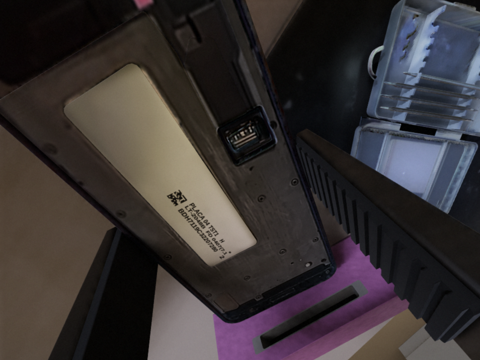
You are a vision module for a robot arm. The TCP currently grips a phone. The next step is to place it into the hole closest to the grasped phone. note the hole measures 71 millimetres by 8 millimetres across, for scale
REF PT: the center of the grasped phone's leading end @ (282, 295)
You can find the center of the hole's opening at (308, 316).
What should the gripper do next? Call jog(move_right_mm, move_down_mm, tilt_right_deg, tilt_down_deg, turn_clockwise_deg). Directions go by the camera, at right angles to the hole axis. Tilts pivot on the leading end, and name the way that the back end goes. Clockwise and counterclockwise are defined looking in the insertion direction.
jog(6.3, 4.4, -1, 9, -2)
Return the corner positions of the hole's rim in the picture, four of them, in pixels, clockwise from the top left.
(259, 336), (351, 284), (359, 296), (263, 349)
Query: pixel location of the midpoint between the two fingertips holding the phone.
(216, 186)
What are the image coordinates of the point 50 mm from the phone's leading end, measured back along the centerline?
(246, 241)
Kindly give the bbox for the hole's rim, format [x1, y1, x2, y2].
[259, 284, 359, 349]
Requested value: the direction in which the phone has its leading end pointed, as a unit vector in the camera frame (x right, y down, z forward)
[0.40, 0.75, 0.53]
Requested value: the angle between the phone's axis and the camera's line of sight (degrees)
33°
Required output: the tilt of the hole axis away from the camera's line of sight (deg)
19°
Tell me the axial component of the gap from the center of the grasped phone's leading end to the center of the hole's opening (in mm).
30.7 mm
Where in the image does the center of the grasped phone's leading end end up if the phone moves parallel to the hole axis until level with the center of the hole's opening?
(297, 310)
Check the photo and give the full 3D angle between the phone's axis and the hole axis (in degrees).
9°
